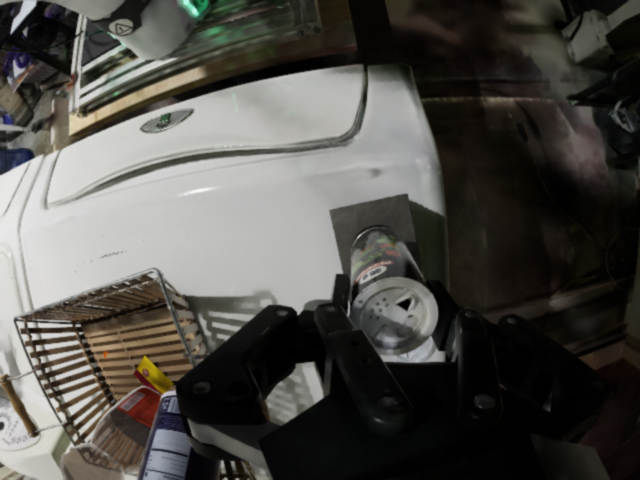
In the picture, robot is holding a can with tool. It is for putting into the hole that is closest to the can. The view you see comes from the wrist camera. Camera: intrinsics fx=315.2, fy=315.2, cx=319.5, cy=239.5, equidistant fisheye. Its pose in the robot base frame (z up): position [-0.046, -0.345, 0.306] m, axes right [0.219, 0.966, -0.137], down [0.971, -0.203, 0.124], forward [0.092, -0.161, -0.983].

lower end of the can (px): (379, 254)
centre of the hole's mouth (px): (377, 251)
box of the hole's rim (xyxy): [351, 225, 404, 277]
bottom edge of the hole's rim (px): (377, 277)
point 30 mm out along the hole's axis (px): (379, 258)
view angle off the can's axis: 19 degrees
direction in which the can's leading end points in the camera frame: [0.10, -0.27, 0.96]
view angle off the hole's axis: 10 degrees
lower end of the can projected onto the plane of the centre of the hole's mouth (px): (377, 247)
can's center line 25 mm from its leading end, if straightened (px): (380, 261)

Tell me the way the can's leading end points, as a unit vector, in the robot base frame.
[-0.15, 0.00, -0.99]

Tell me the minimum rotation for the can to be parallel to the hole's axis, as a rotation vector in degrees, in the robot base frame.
[0, -9, 0]

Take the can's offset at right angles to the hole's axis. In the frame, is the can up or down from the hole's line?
It's up from the line in the frame.

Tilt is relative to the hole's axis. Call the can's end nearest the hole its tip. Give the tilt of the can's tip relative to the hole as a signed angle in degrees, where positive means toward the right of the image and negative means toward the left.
-2°

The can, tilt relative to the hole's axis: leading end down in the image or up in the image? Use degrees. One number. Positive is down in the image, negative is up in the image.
-9
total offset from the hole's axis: 3 mm
